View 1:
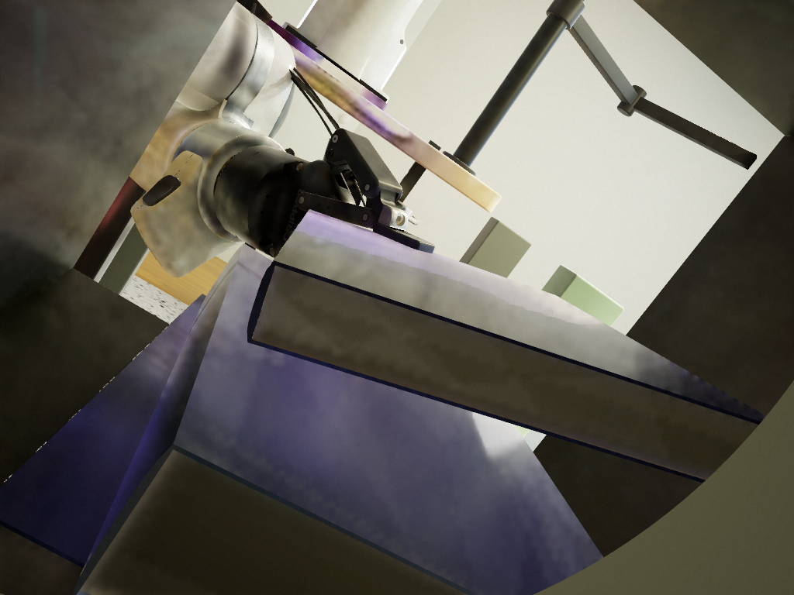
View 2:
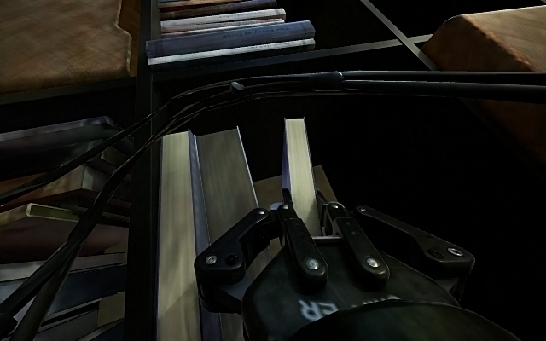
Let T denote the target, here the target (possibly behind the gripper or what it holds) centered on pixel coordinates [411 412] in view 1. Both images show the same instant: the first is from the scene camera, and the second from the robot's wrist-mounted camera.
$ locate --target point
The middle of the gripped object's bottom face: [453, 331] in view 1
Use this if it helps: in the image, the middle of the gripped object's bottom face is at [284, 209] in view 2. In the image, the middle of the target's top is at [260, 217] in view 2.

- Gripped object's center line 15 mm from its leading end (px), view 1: [464, 302]
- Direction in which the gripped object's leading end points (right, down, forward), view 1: [-0.33, 0.93, 0.15]
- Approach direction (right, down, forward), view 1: [-0.57, 0.80, 0.16]
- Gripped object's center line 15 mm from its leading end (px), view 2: [294, 209]
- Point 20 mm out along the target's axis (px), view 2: [272, 214]
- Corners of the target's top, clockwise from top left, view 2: [237, 124], [290, 329], [273, 270], [251, 183]
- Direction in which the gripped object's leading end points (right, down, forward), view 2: [-1.00, 0.03, 0.02]
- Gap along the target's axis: 40.0 mm
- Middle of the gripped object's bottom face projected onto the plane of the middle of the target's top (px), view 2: [260, 216]
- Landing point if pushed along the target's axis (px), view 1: [405, 397]

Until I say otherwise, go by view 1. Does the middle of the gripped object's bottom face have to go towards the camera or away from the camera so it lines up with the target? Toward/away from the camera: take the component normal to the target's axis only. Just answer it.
Towards

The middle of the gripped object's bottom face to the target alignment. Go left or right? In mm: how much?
6.9 mm right

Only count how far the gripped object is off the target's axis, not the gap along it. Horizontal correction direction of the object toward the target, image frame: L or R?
R

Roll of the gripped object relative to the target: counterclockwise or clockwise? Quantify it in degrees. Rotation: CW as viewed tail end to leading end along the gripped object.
6 deg clockwise

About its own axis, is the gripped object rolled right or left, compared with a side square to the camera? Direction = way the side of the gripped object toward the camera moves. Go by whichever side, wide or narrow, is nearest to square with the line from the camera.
Right

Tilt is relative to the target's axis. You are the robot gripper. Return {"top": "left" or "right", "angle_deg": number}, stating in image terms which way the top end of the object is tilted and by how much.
{"top": "left", "angle_deg": 16}

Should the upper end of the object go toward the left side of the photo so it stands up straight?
No

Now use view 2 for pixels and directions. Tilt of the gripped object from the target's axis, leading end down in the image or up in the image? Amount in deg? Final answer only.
14 deg up

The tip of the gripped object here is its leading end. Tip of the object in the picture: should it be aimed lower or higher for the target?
lower
